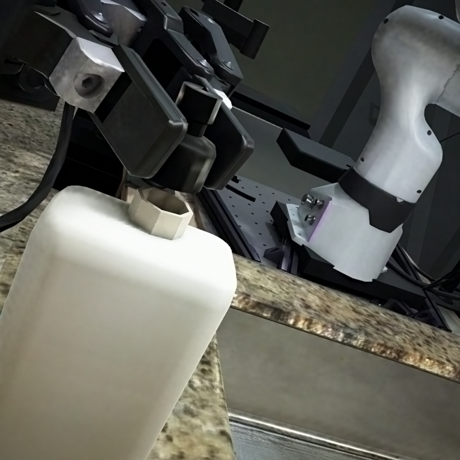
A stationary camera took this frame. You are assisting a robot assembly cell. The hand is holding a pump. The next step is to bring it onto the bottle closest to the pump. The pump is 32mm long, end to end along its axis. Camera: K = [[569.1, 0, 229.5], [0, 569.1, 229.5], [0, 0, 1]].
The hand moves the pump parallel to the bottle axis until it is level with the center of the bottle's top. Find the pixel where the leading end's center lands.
x=158, y=196
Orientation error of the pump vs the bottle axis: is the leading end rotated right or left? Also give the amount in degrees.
Right, 1°
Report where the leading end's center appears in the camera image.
x=167, y=177
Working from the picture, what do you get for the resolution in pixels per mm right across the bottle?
3.1
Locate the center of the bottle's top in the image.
x=165, y=201
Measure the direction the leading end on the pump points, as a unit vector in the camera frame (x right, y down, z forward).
[-0.41, 0.85, 0.35]
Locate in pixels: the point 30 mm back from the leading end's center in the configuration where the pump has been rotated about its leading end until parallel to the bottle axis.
x=205, y=92
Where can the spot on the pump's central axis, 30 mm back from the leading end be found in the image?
x=203, y=91
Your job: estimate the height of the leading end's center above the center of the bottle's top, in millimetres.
7 mm
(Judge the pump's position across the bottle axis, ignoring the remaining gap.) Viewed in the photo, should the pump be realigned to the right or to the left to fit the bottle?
Right
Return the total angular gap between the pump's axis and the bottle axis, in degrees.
2°
